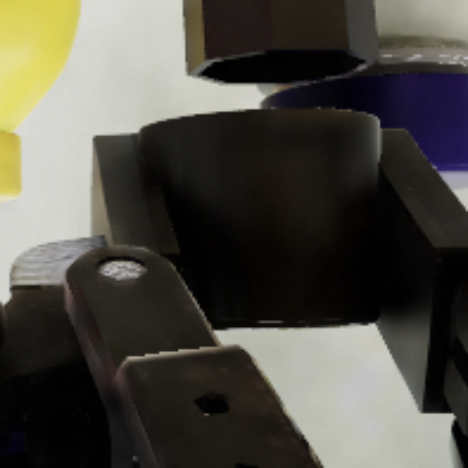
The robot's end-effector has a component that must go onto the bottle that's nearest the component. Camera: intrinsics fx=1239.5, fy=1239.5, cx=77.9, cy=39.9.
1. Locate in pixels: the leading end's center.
(257, 125)
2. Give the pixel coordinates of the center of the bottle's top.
(281, 68)
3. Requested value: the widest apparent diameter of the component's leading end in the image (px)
241 px
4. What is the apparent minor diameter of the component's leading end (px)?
32 px
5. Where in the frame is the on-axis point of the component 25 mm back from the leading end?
(268, 317)
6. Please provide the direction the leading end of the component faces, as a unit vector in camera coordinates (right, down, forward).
[-0.03, -0.98, 0.21]
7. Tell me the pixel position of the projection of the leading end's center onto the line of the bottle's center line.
(286, 129)
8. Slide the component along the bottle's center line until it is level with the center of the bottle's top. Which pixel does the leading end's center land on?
(252, 62)
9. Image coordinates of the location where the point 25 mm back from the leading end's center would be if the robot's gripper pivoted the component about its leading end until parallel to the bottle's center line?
(269, 317)
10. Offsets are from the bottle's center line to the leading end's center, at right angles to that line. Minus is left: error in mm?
-3.9 mm
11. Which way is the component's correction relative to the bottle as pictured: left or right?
Right
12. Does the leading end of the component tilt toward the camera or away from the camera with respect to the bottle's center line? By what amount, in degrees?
Toward, 1°
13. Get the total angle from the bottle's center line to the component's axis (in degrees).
1°
